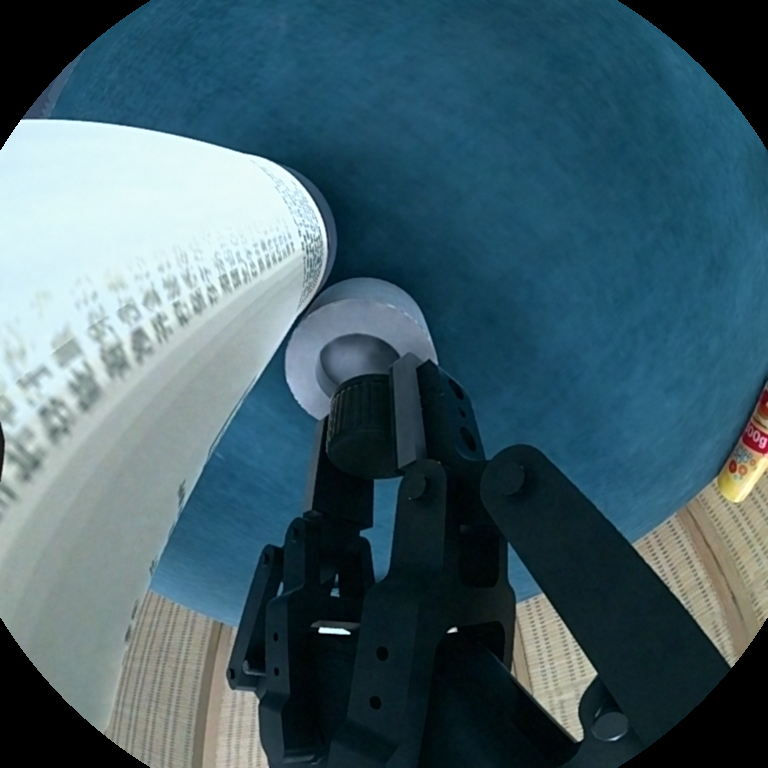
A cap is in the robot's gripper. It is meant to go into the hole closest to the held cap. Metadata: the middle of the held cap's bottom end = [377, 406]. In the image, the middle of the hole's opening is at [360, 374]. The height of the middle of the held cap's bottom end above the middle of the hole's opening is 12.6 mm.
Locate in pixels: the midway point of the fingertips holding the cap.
[381, 416]
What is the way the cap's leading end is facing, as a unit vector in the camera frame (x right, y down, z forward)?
[-0.02, -0.70, 0.71]
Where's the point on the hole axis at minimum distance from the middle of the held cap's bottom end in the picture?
[357, 394]
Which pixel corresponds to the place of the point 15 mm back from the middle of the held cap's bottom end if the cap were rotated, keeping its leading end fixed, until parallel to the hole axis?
[377, 437]
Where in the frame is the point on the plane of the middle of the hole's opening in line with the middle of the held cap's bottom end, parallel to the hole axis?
[377, 385]
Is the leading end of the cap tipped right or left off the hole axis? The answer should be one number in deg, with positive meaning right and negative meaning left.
-2
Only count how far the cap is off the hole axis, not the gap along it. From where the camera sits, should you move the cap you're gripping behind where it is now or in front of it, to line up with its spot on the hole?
In front
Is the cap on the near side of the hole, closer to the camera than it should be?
No
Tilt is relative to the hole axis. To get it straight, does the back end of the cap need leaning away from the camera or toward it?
Toward the camera
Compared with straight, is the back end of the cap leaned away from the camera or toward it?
Away from the camera
